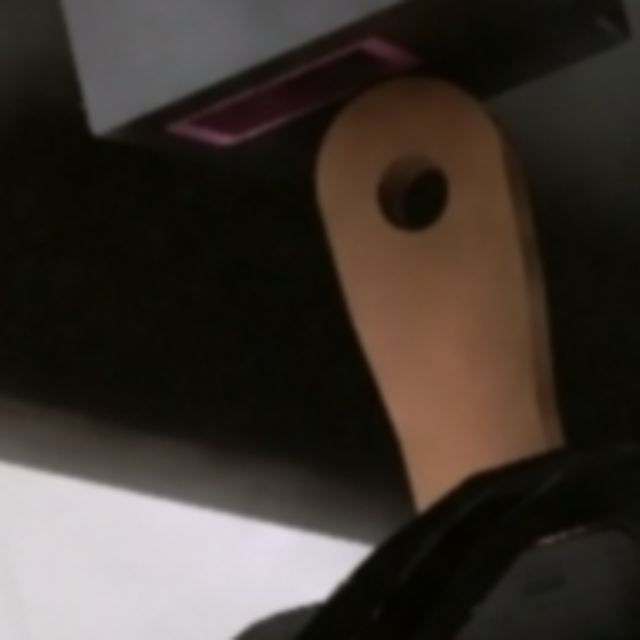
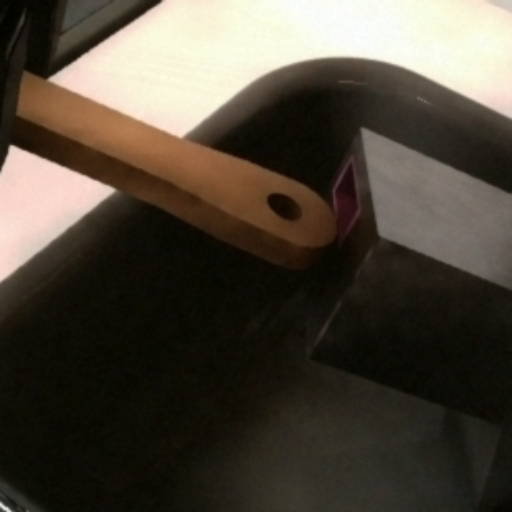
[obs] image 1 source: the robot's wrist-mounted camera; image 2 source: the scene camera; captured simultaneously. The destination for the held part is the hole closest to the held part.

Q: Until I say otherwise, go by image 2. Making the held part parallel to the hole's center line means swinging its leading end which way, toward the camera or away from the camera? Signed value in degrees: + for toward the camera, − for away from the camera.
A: 1
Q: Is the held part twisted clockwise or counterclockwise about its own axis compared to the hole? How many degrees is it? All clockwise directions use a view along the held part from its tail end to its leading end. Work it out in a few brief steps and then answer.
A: Across its leading end, its midline runs from (322, 251) to (338, 229)
Matched to the hole, that would run from (322, 253) to (338, 227)
So it's rolled about 10° clockwise
Answer: Clockwise, 10°
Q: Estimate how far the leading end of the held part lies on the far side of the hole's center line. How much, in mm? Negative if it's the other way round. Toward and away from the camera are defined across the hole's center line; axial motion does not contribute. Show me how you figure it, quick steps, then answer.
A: Image 2: leading end at (330, 240), hole at (346, 199)
Image 1: leading end at (397, 89), hole at (294, 94)
Let g be the gap along the axis, d the offset away from image 2's camera, and s the offset downward in image 2
s ≈ 10.3 mm
In image 2 it looks -0.2 mm out along the axis: 0.96 g + 0.27 d - 0.01 s = -0.2
In image 1 it looks 11.5 mm across the axis (right is positive): -0.53 d + 0.85 s = 11.5
Solving: g = 1.4 mm, d = -5.2 mm
Answer: -5.2
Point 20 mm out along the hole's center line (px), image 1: (336, 262)
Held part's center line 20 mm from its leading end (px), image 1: (438, 253)
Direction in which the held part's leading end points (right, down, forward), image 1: [-0.26, -0.96, 0.13]
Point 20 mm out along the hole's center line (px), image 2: (269, 167)
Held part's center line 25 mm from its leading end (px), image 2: (231, 198)
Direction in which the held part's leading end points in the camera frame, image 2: [0.88, 0.34, 0.34]
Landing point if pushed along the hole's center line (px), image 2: (335, 242)
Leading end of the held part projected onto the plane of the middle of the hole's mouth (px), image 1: (395, 79)
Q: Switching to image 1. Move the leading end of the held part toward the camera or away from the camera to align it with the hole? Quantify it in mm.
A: Toward, 1.5 mm
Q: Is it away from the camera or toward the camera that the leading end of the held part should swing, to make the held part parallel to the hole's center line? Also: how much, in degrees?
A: Toward, 1°
